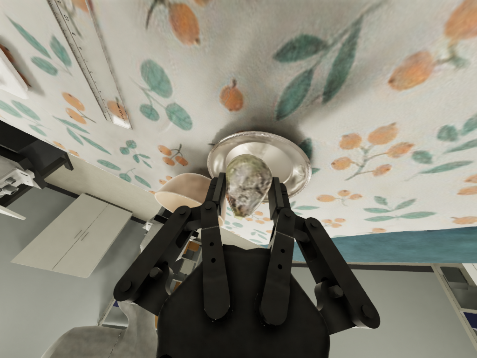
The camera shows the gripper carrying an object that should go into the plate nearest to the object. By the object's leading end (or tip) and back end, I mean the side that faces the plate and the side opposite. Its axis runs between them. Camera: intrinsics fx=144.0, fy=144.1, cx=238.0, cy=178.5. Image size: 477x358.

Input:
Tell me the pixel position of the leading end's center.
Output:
(247, 187)

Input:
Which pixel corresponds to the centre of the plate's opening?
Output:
(255, 176)

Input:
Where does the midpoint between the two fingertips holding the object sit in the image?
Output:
(247, 184)

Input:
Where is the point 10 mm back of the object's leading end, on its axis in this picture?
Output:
(247, 193)

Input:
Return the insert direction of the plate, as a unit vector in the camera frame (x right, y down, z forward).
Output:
[0.21, -0.77, 0.61]

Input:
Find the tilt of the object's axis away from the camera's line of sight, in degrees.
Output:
40.9

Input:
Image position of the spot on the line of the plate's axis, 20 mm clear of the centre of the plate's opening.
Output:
(253, 188)

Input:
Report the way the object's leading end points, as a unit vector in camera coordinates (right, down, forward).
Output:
[0.06, -0.61, 0.79]

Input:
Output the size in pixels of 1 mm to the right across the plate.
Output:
0.7

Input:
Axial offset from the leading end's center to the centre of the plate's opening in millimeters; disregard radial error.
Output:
41.5 mm

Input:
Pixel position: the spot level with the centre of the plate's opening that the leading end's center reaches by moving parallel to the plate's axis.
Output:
(252, 161)

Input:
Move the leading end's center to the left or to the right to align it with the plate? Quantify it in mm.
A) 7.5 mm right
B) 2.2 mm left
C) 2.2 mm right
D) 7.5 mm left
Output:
A

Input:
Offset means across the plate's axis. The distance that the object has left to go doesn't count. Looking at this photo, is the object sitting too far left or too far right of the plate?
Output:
It's sitting too far left.

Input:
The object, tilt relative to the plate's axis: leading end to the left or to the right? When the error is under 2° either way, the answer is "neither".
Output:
Left

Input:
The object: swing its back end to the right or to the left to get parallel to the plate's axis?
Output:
Left

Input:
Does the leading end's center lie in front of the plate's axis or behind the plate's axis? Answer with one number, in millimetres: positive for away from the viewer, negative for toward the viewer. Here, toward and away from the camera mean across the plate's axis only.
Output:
-29.1

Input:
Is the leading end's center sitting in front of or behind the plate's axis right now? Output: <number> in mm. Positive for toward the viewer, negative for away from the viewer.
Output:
29.1

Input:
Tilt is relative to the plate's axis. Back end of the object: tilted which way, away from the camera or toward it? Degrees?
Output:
Toward the camera, 14.3°

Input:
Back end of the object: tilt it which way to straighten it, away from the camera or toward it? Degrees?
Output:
Away from the camera, 14.3°
